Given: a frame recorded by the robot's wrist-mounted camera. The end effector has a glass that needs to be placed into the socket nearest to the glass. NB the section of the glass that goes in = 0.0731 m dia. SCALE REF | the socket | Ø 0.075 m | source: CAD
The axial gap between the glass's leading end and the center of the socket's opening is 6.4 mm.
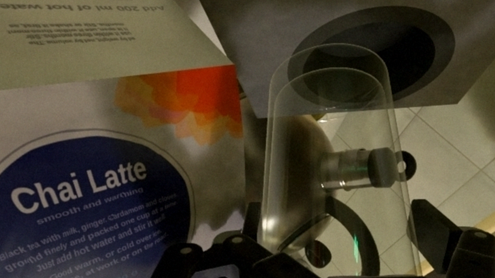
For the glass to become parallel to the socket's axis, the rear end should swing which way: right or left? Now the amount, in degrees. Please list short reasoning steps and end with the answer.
Leading end at (326, 80)
50 mm back along its center line: (330, 160)
If it were straight, that would be at (328, 160)
The difference has a component of 2.6 px right
At about 1.77 px/mm, that's 2.6 / 1.77 = 1.5 mm
Its rear end leans asin(1.5 / 50) = 2° that way, so its leading end points left
Final answer: 2° left
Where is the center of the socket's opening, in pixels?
(365, 70)
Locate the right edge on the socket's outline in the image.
(433, 61)
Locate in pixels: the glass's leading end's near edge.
(321, 42)
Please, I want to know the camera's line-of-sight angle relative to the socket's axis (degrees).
57
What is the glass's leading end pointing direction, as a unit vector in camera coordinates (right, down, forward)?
[-0.02, -0.98, 0.17]
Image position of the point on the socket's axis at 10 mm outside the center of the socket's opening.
(365, 85)
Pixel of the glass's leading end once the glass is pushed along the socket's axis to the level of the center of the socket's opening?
(326, 71)
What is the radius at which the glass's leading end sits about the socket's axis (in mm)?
23.2
